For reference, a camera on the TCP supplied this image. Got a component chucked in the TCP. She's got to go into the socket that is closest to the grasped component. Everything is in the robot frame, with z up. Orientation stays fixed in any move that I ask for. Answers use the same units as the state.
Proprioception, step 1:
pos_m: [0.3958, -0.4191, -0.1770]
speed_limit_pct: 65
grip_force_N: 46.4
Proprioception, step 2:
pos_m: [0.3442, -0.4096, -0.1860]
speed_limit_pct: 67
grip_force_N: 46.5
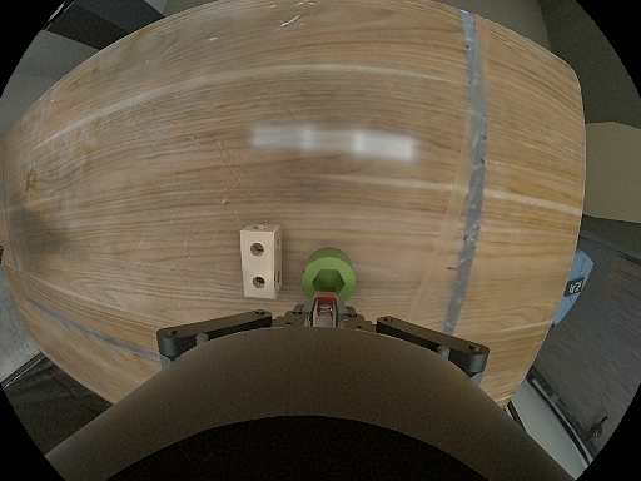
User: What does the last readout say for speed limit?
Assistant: 67%

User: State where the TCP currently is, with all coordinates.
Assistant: [0.3442, -0.4096, -0.1860]
